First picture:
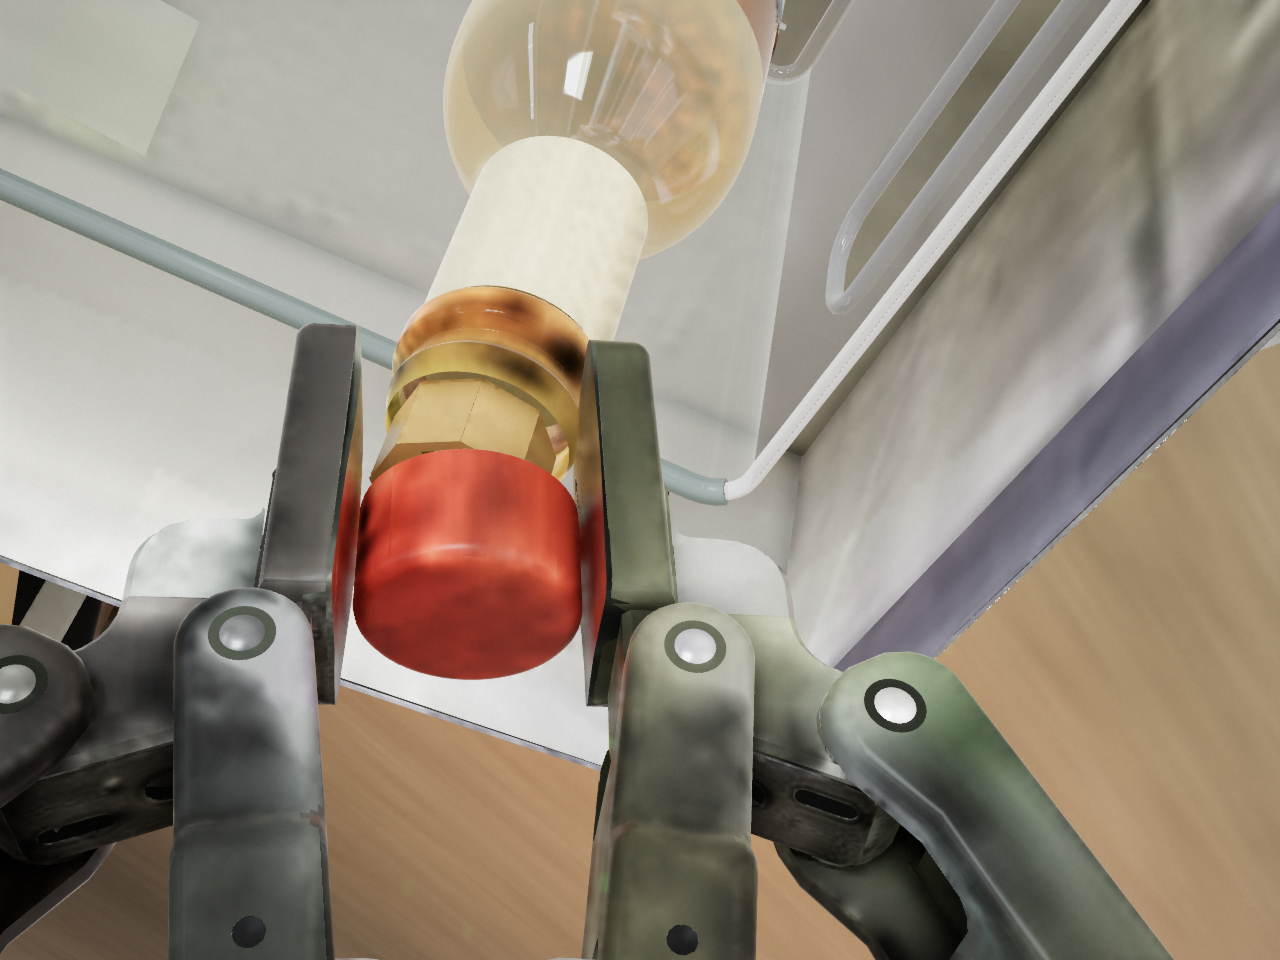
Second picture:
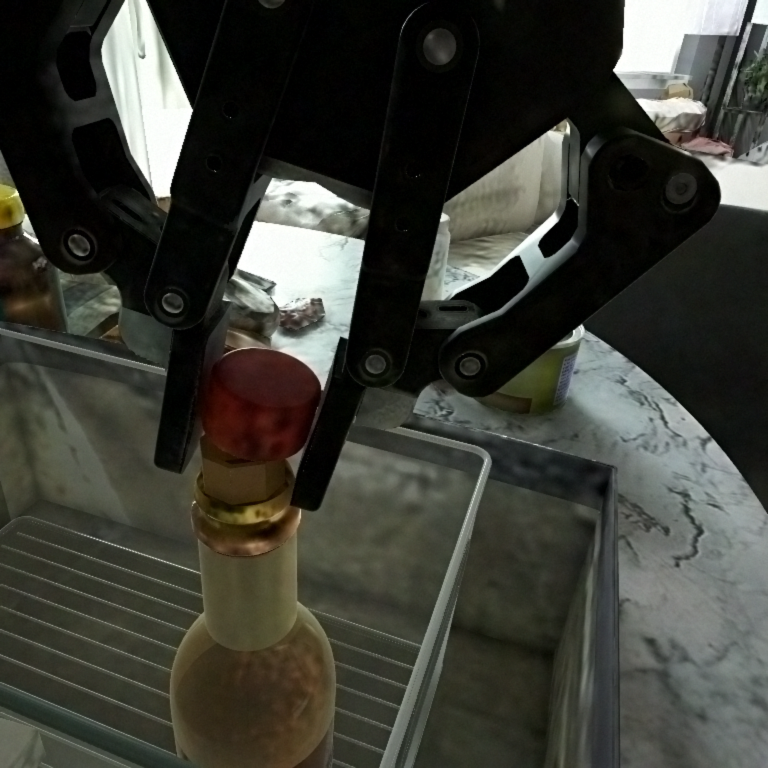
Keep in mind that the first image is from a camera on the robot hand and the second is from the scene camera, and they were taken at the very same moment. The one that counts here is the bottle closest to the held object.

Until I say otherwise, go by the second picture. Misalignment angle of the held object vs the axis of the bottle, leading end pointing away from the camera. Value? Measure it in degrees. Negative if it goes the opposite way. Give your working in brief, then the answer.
If it were straight, the held object would be seen about 56° from end-on
It's seen about 52° from end-on
Its rear end leans 56 - 52 = 4° closer to the camera, so its leading end points farther from the camera
So: 4

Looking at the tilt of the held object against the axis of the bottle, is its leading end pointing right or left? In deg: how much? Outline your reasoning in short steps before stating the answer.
Leading end at (255, 425)
10 mm back along its center line: (264, 390)
If it were straight, that would be at (254, 387)
The difference has a component of 9.5 px right
At about 4.62 px/mm, that's 9.5 / 4.62 = 2.1 mm
Its rear end leans asin(2.1 / 10) = 12° that way, so its leading end points left
So: 12° left

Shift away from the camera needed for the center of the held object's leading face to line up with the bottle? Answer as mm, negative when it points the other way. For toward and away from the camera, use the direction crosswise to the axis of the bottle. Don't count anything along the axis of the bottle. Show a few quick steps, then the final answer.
The second picture: leading end at (255, 425), bottle at (242, 442)
The first picture: leading end at (470, 519), bottle at (454, 499)
Let g be the gap along the axis, d the offset away from the second picture's camera, and s the offset to the right in the second picture
s ≈ 3.1 mm
In the second picture it looks 3.7 mm out along the axis: 0.82 g + 0.57 d - 0.01 s = 3.7
In the first picture it looks 1.5 mm out along the axis: 0.77 g - 0.58 d - 0.26 s = 1.5
Solving: g = 3.8 mm, d = 1.1 mm
So: -1.1
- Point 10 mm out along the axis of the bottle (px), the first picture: (430, 566)
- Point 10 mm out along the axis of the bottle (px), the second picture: (241, 405)
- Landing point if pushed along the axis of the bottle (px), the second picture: (256, 439)
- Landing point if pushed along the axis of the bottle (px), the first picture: (478, 495)

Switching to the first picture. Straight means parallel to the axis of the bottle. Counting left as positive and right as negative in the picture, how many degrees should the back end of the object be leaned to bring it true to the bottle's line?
13°

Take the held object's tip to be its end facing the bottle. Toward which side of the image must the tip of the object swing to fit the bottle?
Right
